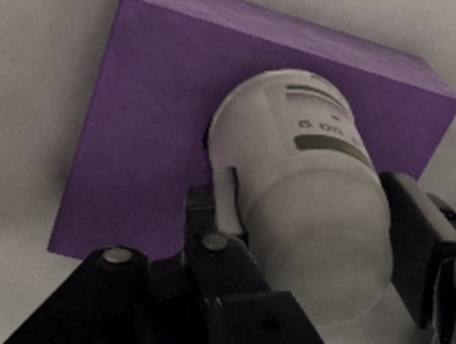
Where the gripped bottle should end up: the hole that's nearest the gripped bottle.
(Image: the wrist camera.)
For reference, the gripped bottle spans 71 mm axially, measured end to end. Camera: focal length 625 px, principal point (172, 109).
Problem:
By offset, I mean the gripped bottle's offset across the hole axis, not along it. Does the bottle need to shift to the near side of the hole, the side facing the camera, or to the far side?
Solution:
far
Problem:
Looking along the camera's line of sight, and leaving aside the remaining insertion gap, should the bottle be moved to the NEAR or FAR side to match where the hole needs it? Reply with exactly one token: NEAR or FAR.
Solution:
FAR
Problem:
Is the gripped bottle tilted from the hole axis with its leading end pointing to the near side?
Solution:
No
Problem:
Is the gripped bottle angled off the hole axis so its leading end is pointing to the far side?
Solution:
Yes
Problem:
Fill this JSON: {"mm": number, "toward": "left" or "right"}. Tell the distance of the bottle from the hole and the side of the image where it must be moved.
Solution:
{"mm": 3.2, "toward": "left"}
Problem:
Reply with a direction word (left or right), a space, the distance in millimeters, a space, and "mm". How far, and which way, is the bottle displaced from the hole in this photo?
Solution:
right 3.2 mm
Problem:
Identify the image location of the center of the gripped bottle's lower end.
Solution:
(280, 138)
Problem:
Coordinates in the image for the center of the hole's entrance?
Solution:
(273, 151)
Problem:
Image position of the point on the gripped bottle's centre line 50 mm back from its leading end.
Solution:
(309, 225)
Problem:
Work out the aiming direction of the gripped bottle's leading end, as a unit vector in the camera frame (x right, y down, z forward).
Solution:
[0.02, -0.37, 0.93]
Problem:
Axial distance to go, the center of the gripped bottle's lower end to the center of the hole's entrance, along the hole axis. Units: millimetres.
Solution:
4.4 mm
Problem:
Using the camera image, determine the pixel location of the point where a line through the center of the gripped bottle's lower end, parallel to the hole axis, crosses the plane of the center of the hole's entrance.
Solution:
(278, 132)
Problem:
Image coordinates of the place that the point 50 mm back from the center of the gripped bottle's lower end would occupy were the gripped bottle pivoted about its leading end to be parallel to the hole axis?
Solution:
(311, 238)
